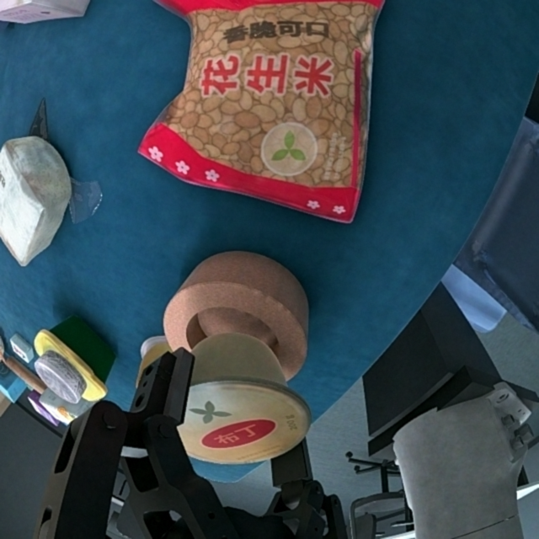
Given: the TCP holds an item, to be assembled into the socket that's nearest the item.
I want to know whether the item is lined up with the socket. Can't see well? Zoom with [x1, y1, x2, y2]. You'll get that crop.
[160, 250, 390, 480]
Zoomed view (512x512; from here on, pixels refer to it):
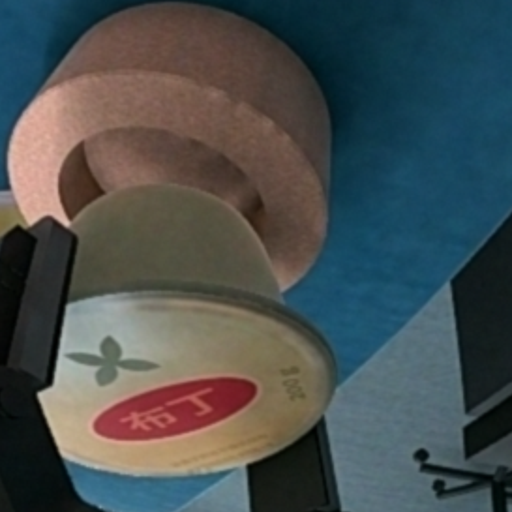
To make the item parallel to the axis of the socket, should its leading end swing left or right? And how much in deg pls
Right, 12°
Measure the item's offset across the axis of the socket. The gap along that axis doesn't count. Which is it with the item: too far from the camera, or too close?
Too far from the camera, 2.2 mm.
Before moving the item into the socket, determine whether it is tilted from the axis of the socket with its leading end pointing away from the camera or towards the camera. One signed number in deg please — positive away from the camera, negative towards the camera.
9
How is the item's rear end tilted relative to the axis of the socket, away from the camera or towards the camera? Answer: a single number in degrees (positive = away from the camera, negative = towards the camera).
-9
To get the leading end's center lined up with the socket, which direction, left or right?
Left
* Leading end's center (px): [160, 255]
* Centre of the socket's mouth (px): [158, 213]
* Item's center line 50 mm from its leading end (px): [163, 405]
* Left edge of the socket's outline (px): [58, 176]
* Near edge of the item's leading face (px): [182, 182]
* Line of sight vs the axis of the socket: 47°
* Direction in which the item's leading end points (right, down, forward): [-0.12, -0.40, 0.91]
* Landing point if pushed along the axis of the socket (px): [171, 223]
